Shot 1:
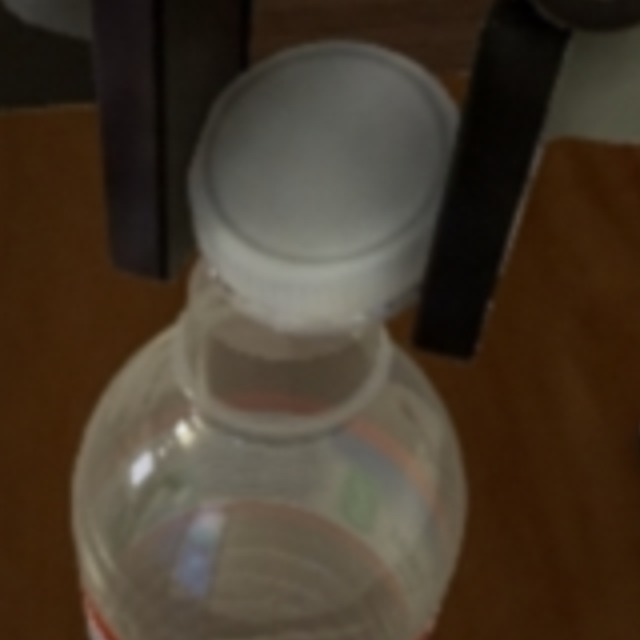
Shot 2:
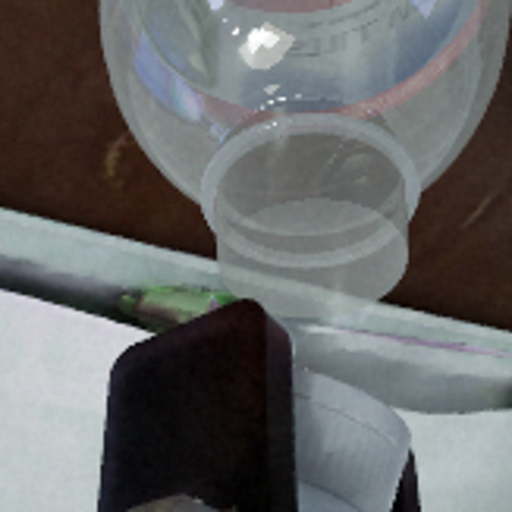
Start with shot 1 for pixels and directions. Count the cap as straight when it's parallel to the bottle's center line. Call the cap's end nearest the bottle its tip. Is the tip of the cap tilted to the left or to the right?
The tip is tilted to the right.
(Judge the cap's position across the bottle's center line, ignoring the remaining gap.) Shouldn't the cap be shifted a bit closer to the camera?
No
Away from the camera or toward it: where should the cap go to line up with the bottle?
Away from it
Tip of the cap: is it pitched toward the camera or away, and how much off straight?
Away, 19°
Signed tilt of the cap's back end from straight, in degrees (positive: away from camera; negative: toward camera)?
-19°
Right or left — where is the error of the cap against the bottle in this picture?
Right
